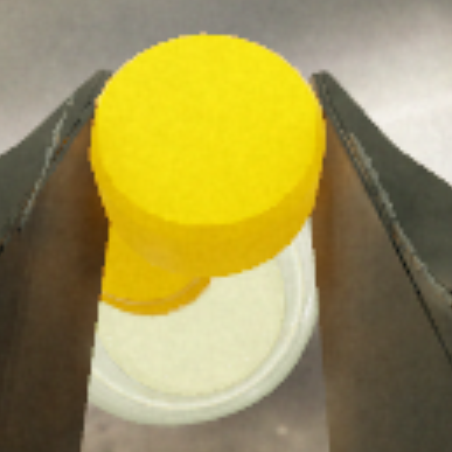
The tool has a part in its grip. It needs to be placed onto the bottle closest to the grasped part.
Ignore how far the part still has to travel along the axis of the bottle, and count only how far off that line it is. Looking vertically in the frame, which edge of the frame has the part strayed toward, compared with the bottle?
The top edge
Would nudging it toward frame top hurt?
Yes
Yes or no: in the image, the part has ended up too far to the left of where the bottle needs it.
No
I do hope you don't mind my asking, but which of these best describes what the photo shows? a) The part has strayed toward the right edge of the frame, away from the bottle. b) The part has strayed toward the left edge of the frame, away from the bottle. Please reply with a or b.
a
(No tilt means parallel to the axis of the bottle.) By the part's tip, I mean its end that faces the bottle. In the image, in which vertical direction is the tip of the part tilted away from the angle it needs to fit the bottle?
Down
